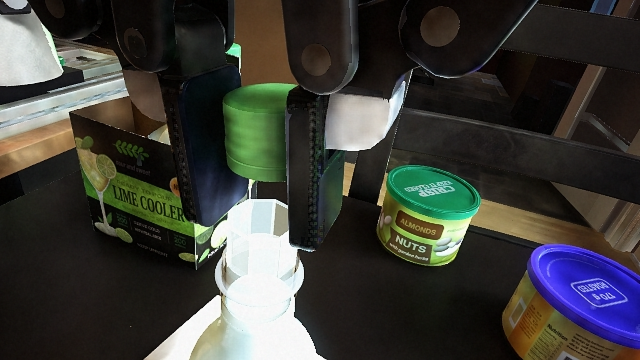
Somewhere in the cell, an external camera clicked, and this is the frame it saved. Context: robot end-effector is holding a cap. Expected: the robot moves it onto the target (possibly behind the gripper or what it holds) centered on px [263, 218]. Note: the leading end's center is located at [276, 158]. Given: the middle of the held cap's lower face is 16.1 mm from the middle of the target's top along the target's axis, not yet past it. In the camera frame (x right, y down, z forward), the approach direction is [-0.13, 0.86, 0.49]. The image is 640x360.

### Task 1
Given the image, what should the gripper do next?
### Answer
Swing the cap's upper end 5.6 deg right, pivoting on its leading end. Move the cap 2.4 mm left and 5.2 mm closer to the camera. Then guide it straight on.

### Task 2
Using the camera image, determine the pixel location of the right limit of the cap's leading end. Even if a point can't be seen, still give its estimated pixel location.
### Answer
[325, 158]

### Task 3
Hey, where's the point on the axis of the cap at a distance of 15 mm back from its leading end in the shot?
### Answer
[275, 103]

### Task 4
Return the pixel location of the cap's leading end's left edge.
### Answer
[227, 159]

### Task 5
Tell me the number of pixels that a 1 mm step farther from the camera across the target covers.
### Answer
2.2

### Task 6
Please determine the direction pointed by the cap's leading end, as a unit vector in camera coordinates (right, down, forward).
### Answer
[-0.03, 0.88, 0.48]

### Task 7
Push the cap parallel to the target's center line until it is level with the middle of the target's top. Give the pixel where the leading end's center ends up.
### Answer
[273, 208]

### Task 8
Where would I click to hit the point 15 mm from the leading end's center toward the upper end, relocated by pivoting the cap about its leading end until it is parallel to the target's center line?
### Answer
[281, 104]
